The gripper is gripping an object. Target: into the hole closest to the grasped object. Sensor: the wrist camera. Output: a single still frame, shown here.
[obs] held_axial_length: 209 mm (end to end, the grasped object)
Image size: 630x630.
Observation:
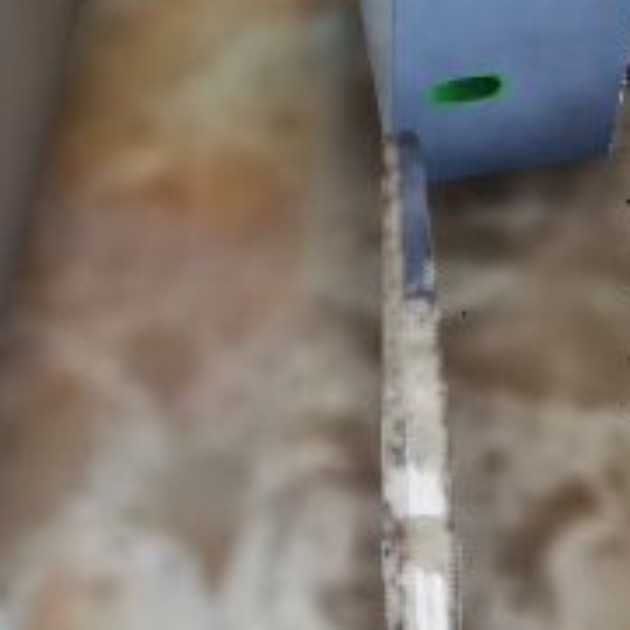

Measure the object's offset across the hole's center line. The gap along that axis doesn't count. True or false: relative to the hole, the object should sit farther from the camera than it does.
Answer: False
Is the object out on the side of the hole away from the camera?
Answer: Yes
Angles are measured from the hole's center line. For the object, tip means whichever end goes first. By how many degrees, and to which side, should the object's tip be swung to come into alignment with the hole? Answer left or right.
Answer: 6 degrees, left
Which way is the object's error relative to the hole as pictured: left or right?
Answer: Left
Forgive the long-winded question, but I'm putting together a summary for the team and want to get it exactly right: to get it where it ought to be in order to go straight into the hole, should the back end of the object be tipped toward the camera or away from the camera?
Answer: Away
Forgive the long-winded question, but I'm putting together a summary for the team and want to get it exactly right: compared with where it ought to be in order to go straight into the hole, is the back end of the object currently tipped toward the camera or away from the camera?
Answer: Toward
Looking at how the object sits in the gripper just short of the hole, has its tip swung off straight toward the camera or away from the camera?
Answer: Its tip has swung 6° away from the camera.
